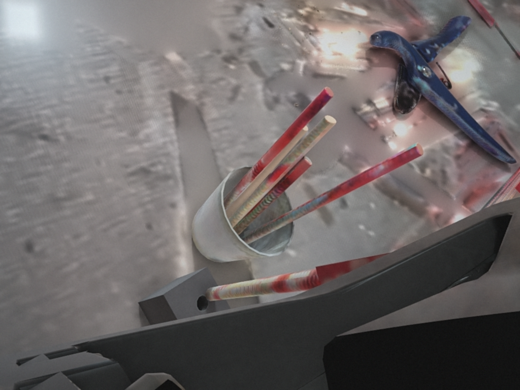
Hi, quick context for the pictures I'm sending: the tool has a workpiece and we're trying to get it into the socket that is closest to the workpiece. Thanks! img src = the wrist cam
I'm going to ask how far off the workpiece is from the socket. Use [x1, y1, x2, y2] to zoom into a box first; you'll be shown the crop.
[190, 240, 290, 340]
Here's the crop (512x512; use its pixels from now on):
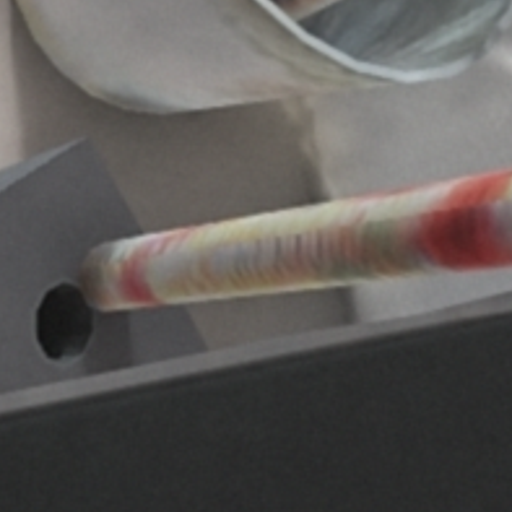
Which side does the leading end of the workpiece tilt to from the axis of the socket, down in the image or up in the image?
Up
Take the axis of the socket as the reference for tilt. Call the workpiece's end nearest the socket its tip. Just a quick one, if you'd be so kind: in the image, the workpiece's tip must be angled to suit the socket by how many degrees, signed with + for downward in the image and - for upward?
+1.8°
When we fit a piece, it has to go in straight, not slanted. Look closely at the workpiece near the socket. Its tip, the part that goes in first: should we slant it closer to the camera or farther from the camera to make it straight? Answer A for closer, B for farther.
A
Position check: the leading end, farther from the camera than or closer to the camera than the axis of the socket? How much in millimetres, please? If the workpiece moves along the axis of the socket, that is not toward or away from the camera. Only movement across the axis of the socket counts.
3.8 mm farther
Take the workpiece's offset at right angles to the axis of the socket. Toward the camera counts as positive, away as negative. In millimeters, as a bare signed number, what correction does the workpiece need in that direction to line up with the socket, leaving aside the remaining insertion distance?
3.8
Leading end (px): (101, 277)
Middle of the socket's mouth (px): (64, 322)
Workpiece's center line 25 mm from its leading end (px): (216, 260)
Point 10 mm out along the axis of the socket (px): (110, 313)
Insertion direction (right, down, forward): [-0.49, 0.29, 0.82]
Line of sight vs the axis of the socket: 21.8 degrees
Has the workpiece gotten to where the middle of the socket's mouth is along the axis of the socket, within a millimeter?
Yes
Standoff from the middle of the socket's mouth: 0.7 mm
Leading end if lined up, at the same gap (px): (67, 321)
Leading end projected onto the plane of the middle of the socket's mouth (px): (98, 277)
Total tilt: 3.1 degrees
